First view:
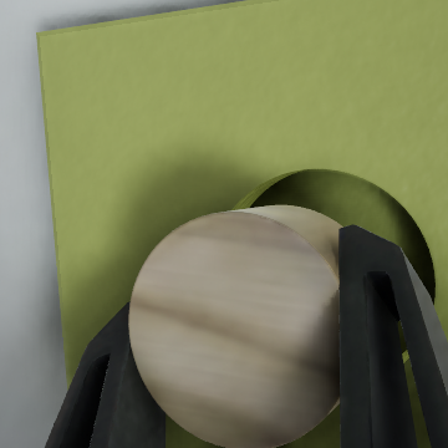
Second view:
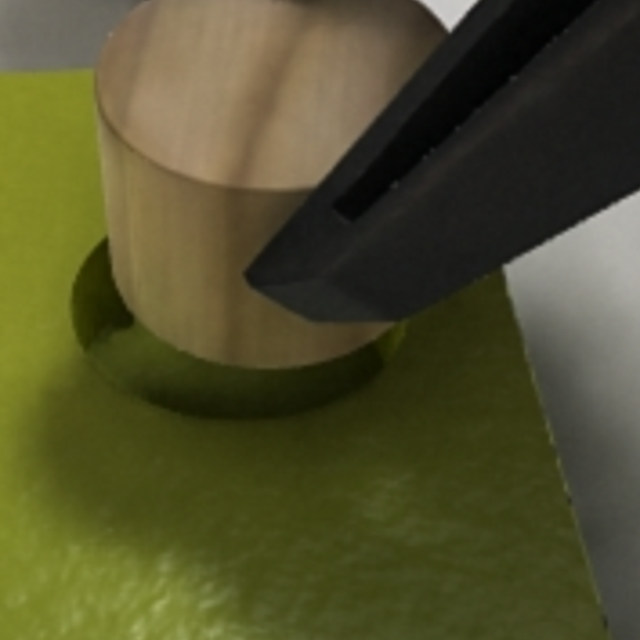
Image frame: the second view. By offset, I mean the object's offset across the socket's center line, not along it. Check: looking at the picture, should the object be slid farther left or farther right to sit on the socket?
Farther left
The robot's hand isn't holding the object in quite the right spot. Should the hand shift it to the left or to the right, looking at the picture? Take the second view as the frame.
It should shift it to the left.
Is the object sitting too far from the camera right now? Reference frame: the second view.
No
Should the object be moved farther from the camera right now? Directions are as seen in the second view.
Yes
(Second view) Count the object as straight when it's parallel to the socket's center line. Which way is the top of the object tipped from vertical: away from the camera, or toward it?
toward
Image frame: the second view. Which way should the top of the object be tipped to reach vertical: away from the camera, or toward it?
away
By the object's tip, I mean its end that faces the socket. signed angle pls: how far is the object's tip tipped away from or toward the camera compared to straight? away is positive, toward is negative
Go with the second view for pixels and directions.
+5°
